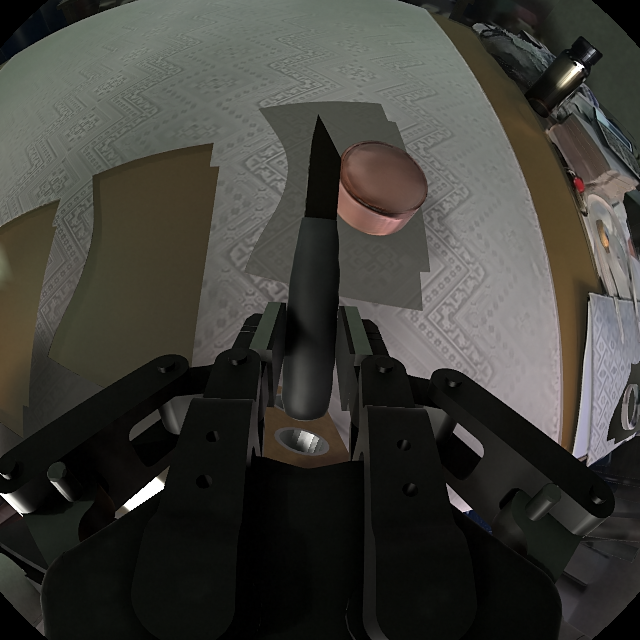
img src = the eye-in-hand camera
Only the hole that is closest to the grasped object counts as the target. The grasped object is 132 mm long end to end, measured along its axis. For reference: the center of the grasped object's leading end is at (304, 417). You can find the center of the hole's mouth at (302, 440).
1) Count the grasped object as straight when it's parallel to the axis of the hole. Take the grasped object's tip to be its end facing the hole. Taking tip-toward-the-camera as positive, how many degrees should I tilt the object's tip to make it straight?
2 degrees
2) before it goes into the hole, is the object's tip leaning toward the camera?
no
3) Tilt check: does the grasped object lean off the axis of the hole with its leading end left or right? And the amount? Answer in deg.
13 deg right
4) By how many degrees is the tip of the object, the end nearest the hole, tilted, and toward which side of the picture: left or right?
13° to the right
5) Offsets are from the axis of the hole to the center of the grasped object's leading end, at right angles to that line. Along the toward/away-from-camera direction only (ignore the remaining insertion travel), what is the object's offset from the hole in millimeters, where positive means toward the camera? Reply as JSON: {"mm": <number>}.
{"mm": 2.6}
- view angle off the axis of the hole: 56 deg
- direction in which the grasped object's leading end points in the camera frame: [-0.10, 0.97, 0.21]
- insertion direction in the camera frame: [-0.31, 0.93, 0.18]
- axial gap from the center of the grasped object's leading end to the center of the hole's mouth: 14.5 mm
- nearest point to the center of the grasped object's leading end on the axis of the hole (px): (311, 417)
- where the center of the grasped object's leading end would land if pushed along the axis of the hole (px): (295, 441)
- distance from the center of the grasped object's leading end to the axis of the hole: 3.9 mm
